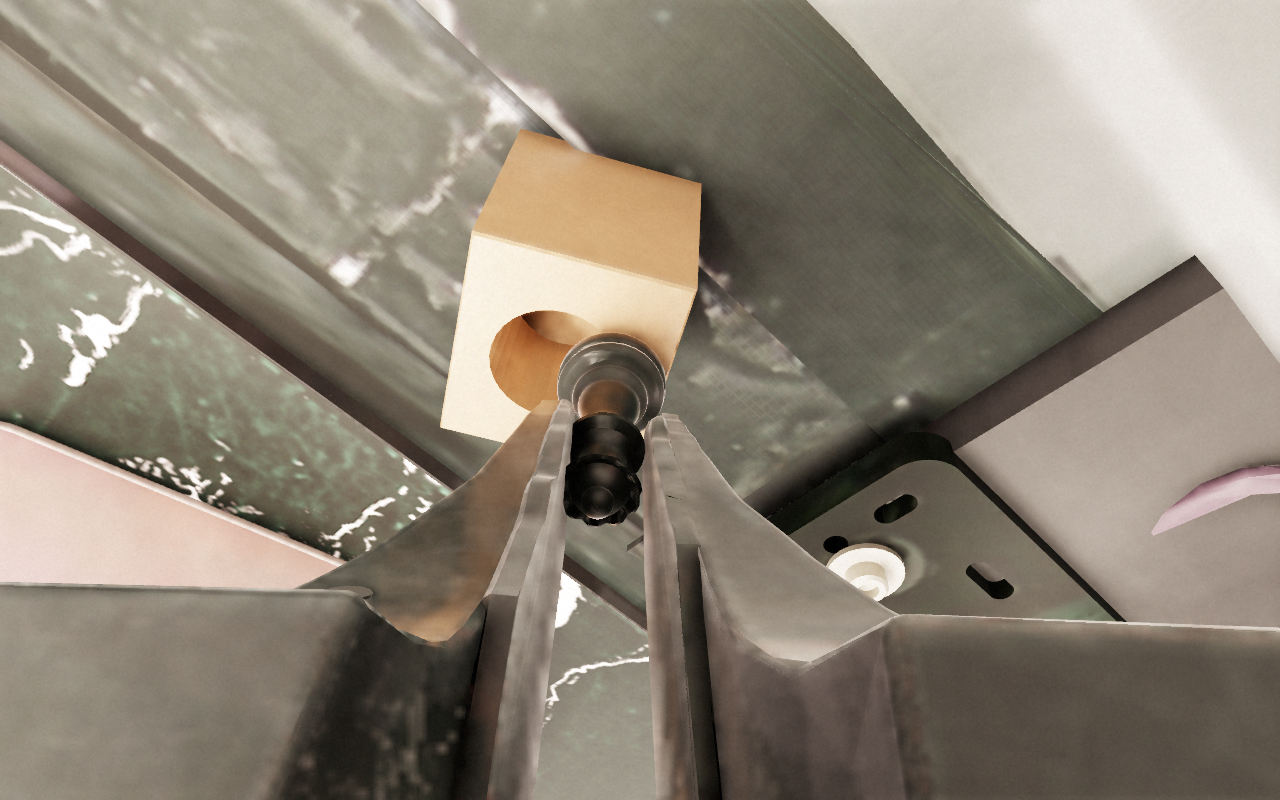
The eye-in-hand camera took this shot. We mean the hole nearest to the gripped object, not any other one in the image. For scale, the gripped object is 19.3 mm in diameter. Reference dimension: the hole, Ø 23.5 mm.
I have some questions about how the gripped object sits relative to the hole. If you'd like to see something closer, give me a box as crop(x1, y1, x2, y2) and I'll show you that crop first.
crop(460, 250, 850, 640)
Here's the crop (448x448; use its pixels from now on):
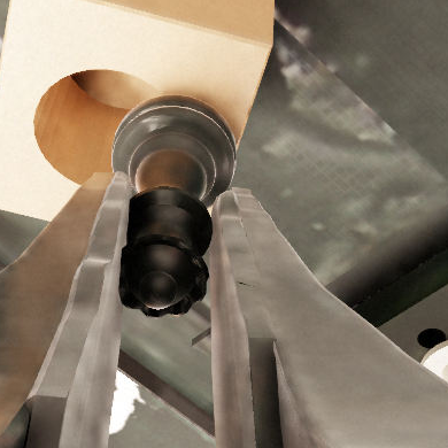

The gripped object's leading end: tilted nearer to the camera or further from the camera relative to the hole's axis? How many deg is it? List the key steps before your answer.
If it were straight, the gripped object would be seen about 36° from end-on
It's seen about 26° from end-on
Its tail end leans 36 - 26 = 10° nearer to the camera, so its leading end points further from the camera
=> 10° further

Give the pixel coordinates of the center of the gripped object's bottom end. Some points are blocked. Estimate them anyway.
(174, 150)

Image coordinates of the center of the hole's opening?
(107, 133)

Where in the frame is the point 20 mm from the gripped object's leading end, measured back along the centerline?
(167, 212)

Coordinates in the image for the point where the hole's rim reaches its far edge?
(96, 190)

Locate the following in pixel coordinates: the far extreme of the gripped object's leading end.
(163, 203)

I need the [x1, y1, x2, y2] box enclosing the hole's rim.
[33, 69, 181, 191]

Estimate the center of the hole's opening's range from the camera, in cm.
17.0 cm

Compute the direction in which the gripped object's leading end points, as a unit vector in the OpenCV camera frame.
[0.03, -0.46, 0.89]

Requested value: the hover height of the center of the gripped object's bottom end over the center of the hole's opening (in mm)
2.7

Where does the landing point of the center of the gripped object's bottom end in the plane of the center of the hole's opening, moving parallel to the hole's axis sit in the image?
(176, 140)

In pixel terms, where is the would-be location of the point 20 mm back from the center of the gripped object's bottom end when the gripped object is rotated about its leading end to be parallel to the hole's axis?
(161, 231)
